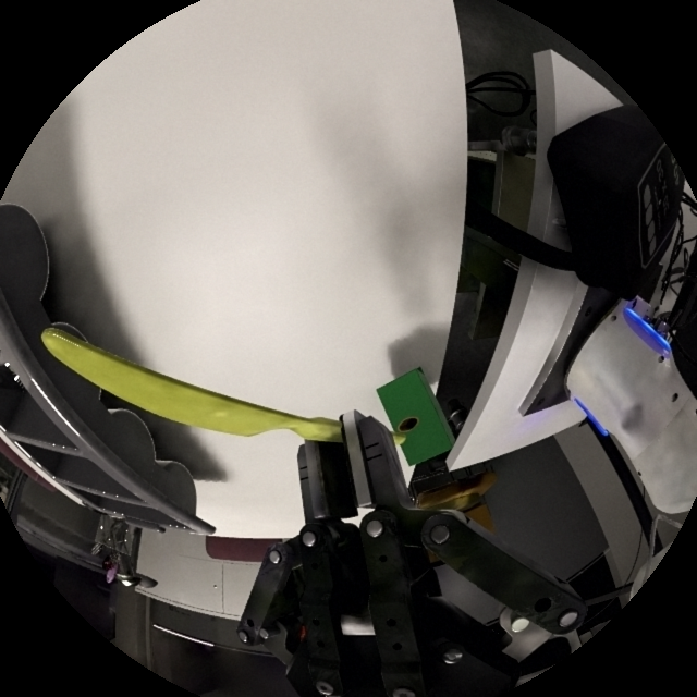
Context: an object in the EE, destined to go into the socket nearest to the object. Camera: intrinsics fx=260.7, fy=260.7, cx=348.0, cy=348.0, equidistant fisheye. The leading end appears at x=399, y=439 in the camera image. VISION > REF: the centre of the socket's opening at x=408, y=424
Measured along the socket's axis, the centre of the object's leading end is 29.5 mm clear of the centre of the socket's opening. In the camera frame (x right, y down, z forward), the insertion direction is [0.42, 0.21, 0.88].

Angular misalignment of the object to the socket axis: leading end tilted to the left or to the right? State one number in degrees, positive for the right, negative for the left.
3
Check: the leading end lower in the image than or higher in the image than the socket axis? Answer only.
lower
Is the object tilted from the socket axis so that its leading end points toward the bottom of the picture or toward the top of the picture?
down
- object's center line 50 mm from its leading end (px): x=370, y=436
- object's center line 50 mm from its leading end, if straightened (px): x=375, y=450
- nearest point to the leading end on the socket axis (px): x=399, y=427
